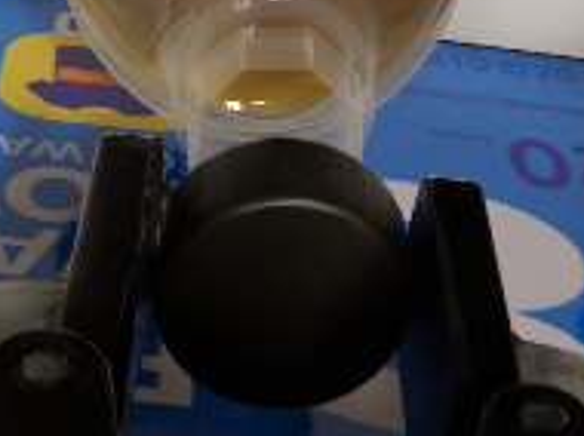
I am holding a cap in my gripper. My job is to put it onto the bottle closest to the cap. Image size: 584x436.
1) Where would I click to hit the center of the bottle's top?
(276, 139)

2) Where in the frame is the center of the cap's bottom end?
(280, 250)

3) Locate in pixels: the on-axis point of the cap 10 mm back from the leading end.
(282, 294)

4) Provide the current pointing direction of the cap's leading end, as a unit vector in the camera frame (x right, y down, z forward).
[-0.04, -0.52, 0.85]

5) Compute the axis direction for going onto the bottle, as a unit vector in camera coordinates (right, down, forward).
[-0.05, -0.57, 0.82]

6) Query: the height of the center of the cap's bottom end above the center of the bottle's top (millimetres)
26.4

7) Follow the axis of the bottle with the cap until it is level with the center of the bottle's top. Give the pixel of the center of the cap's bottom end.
(274, 140)

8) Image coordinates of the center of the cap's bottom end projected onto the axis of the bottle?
(282, 250)

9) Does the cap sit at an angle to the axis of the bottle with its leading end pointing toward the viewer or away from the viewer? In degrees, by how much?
3.7 degrees away

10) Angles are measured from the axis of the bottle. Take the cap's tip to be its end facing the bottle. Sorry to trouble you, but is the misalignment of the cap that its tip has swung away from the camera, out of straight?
Yes

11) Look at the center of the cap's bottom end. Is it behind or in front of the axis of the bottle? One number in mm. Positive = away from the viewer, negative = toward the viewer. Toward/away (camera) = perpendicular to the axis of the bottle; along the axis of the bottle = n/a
0.1
